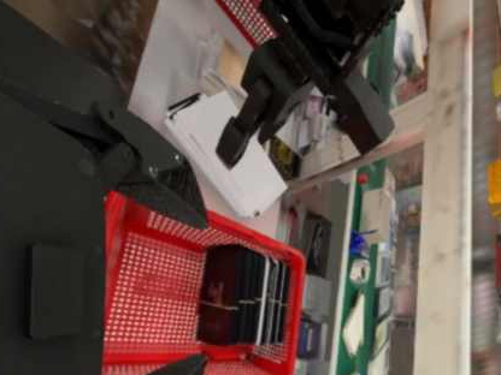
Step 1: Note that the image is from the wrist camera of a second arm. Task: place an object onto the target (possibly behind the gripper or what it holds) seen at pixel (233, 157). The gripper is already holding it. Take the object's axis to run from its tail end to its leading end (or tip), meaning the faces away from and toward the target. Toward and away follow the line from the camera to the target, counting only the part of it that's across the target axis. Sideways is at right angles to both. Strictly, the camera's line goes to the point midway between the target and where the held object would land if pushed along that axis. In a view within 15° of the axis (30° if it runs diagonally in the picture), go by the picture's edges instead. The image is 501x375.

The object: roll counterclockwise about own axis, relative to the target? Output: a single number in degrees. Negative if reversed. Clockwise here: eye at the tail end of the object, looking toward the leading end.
1
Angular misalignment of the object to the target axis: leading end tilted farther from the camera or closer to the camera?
Farther
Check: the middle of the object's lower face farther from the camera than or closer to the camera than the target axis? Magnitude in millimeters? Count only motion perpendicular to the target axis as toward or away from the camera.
Can't tell exactly from this view: somewhere between 0.0 mm and 12.0 mm farther. A closer look or another angle would help.
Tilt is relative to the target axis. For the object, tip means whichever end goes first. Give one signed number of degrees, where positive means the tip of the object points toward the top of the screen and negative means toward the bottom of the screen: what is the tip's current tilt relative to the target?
-3
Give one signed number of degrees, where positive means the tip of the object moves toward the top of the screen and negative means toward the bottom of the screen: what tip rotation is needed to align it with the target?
3
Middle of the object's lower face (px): (243, 155)
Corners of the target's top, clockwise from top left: (176, 111), (216, 93), (275, 191), (249, 216)
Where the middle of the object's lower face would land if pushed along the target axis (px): (237, 160)
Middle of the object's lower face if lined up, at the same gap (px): (240, 153)
